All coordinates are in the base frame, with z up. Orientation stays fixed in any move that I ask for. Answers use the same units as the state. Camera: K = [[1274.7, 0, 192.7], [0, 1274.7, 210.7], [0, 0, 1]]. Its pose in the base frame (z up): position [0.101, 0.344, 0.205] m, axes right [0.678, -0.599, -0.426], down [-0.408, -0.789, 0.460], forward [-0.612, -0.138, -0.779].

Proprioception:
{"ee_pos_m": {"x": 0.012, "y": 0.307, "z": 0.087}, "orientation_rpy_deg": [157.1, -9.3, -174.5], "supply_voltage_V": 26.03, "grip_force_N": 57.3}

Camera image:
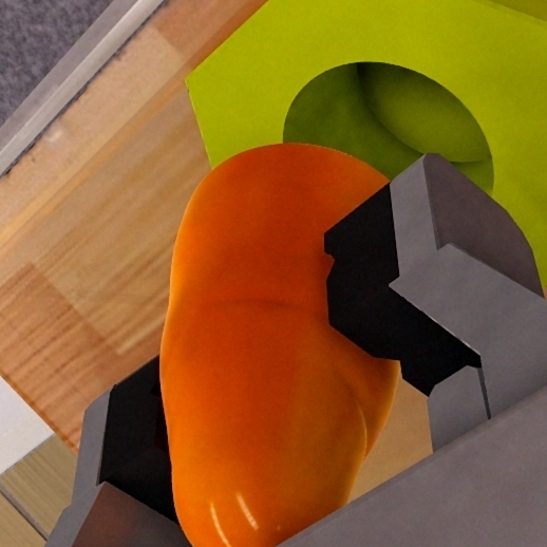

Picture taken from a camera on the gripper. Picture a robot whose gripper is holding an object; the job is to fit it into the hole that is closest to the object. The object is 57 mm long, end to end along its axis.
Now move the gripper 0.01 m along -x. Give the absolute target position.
{"x": 0.002, "y": 0.307, "z": 0.087}
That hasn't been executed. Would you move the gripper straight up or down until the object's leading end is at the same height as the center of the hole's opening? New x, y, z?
{"x": 0.012, "y": 0.307, "z": 0.057}
